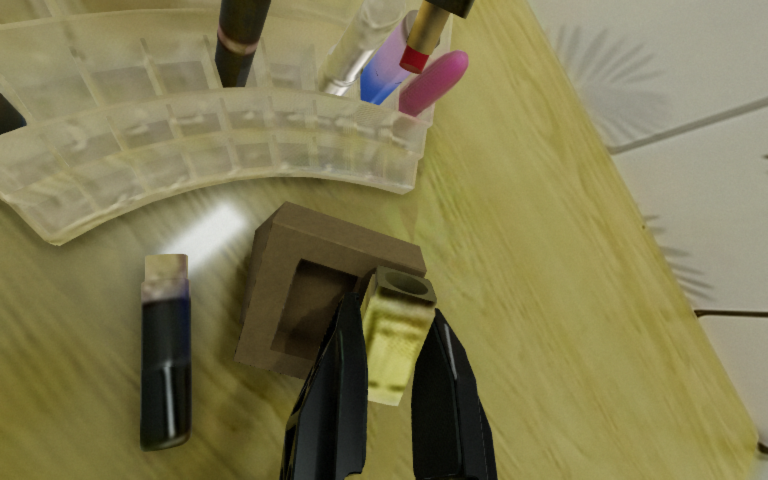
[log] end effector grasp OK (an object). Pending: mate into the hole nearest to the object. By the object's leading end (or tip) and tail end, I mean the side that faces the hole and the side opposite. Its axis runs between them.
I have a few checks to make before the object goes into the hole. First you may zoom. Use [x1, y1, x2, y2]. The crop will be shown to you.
[230, 60, 650, 480]
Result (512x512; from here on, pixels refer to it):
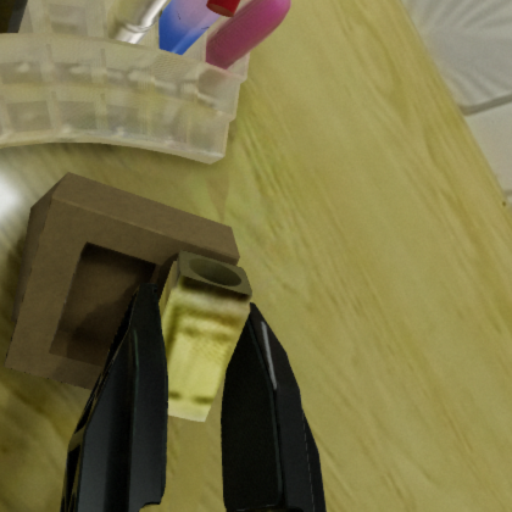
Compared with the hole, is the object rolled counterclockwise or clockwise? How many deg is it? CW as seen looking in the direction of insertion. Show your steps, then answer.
Across its leading end, its midline runs from [156, 306] to [222, 325]
Matched to the hole, that would run from [157, 305] to [222, 326]
So it's rolled about 2° counterclockwise
Answer: Counterclockwise, 2°
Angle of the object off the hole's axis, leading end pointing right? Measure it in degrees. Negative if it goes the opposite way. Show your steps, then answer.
Leading end at [190, 316]
20 mm back along its center line: [193, 352]
If it were straight, that would be at [192, 358]
The difference has a component of 0.6 px right
At about 3.74 px/mm, that's 0.6 / 3.74 = 0.2 mm
Its tail end leans asin(0.2 / 20) = 1° that way, so its leading end points left
Answer: -1
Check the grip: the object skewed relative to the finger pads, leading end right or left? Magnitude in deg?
Right, 12°
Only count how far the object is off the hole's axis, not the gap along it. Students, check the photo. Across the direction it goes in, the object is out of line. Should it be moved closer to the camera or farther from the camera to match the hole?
Farther
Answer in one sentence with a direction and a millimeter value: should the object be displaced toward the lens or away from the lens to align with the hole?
It should be displaced 3.3 mm away from the lens.
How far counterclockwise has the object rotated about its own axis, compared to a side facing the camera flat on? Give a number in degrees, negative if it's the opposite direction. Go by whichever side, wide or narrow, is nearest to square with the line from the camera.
-24
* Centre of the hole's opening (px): [103, 310]
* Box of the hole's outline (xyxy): [47, 240, 162, 372]
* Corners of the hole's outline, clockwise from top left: [84, 240], [162, 265], [119, 372], [47, 352]
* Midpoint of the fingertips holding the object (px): [196, 295]
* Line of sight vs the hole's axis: 34°
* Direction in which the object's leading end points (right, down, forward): [-0.05, -0.29, 0.96]
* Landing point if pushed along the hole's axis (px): [189, 308]
